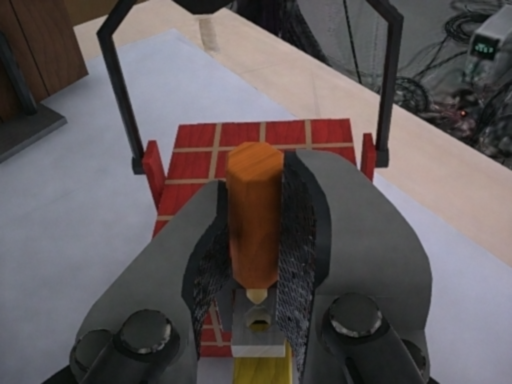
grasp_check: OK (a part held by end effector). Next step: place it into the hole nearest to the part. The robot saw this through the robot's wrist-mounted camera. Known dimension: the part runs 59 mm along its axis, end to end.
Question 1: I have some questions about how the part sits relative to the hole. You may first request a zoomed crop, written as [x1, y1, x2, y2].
[180, 224, 340, 384]
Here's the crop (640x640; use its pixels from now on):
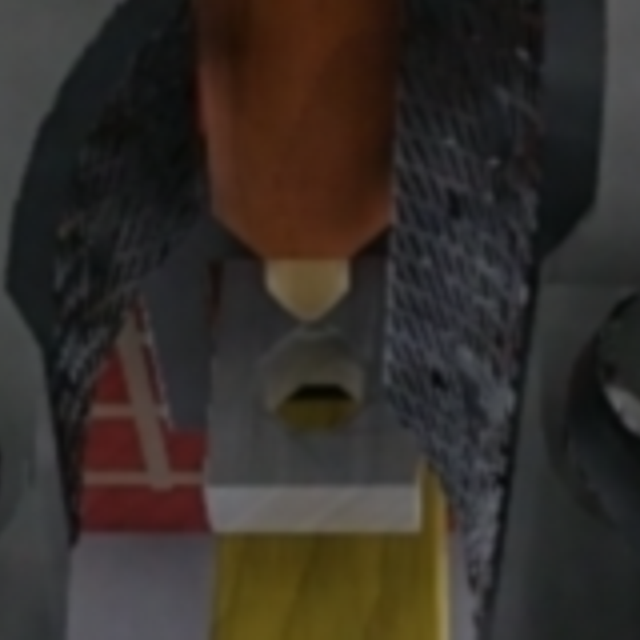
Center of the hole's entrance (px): (314, 382)
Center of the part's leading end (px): (308, 302)
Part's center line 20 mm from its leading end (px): (306, 149)
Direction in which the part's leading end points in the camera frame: [0.01, 0.68, 0.73]
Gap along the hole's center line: 7 mm
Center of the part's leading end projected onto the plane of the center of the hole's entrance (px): (314, 351)
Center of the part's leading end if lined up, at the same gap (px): (307, 333)
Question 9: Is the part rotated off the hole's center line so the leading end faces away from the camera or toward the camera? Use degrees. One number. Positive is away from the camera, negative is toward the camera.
+3
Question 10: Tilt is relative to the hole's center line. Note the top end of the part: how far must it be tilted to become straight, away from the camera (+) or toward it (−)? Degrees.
3°
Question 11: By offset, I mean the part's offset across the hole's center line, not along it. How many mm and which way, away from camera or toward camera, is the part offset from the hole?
3 mm away from the camera.
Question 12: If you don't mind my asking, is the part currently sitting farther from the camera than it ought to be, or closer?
farther
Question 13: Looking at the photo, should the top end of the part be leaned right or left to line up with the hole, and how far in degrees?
Left, 3°
